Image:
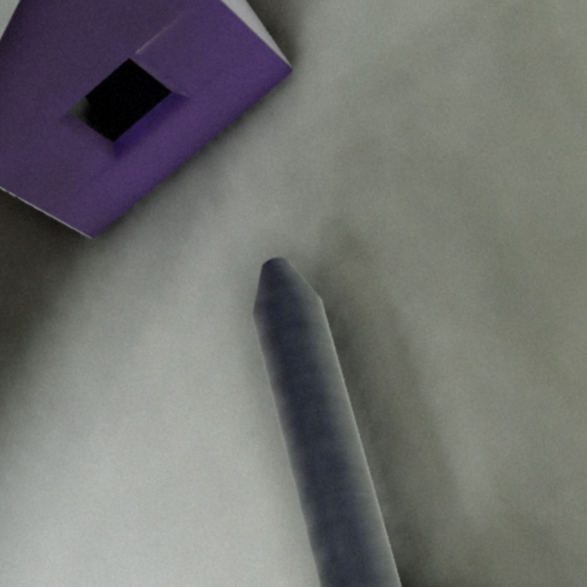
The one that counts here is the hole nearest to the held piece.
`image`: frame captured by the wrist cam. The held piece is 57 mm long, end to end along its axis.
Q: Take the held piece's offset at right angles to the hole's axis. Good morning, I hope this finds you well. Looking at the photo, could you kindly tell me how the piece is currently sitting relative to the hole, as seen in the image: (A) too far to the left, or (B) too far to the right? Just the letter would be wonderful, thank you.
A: B
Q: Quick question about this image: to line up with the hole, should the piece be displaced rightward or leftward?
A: It should be displaced leftward.
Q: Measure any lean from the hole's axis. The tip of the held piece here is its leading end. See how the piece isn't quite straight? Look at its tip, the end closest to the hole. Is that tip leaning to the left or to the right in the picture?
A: Right
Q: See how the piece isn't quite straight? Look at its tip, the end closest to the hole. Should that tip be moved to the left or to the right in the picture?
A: Left
